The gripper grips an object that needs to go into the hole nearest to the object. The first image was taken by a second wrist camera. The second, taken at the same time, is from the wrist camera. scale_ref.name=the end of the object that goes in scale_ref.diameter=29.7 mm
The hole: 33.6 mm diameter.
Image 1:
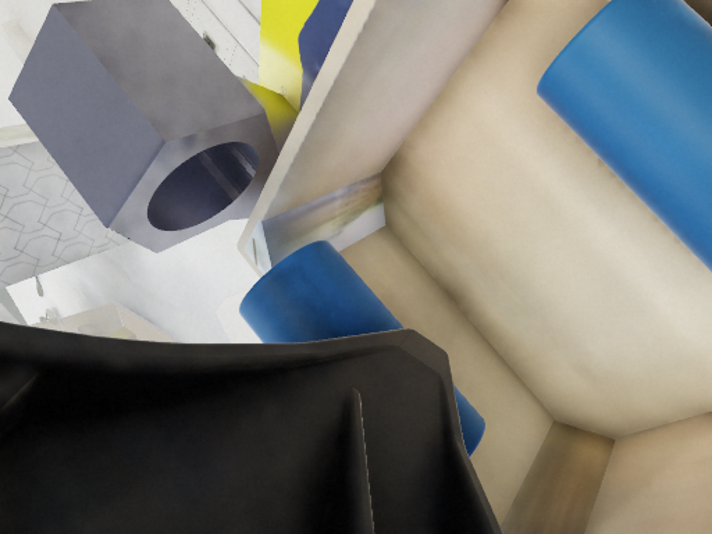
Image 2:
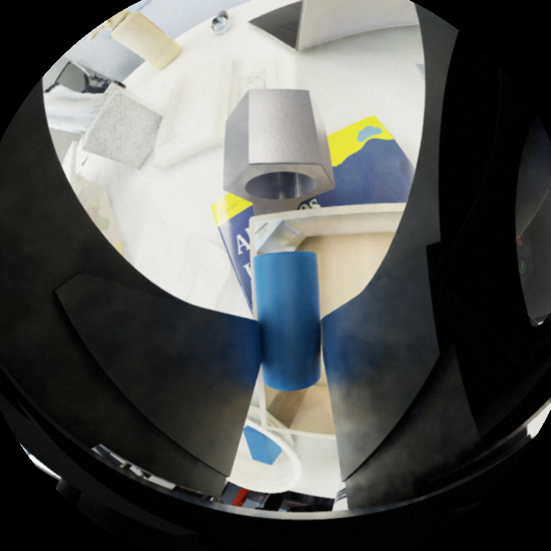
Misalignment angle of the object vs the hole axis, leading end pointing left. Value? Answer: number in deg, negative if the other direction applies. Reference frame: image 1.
0.4
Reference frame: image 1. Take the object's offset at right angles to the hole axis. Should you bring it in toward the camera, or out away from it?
In toward the camera
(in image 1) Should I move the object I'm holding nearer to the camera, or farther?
I should move it nearer.
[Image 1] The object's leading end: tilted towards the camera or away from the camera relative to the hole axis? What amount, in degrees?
0.6° away
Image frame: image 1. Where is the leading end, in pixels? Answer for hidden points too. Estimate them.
(284, 276)
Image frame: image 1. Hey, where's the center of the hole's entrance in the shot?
(206, 188)
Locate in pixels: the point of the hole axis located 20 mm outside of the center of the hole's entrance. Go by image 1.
(251, 244)
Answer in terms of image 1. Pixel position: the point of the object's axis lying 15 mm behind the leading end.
(320, 319)
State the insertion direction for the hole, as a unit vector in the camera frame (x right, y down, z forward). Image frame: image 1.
[-0.64, -0.75, 0.15]
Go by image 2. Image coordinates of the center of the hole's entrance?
(280, 187)
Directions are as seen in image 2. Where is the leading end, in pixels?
(284, 254)
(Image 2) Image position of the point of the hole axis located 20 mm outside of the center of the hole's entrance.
(283, 228)
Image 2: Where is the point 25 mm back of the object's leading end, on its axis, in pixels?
(288, 309)
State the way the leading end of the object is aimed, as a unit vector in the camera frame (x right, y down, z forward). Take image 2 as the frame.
[-0.06, -1.00, -0.02]
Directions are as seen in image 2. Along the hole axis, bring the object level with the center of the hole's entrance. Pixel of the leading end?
(281, 189)
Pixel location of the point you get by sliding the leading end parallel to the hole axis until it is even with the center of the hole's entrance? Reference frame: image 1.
(212, 188)
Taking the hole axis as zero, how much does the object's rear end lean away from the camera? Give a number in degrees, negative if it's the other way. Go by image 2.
-0.2
